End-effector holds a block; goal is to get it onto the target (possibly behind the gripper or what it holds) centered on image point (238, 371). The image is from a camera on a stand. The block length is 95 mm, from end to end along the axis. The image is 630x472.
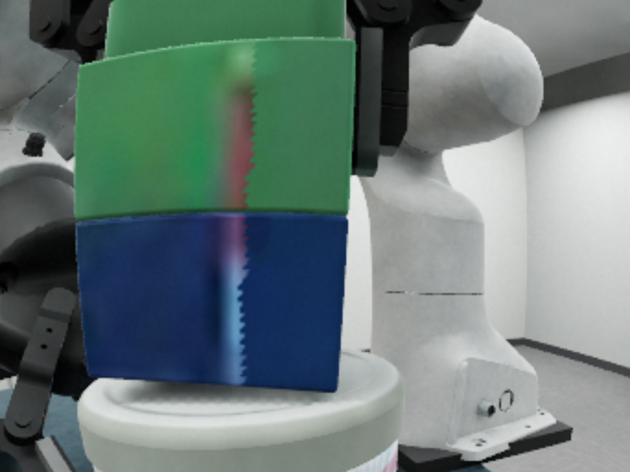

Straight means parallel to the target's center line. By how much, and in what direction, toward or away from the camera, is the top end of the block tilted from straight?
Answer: 6° toward the camera

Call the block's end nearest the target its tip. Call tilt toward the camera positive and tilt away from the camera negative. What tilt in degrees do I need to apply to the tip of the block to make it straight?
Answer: +6°

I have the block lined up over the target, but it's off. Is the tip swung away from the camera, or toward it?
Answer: Away from the camera.

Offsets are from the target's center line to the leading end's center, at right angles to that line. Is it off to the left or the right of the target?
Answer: left

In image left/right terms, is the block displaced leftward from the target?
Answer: Yes

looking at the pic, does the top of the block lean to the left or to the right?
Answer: right

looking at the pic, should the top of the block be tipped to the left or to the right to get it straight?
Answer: left

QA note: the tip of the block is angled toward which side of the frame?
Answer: Left
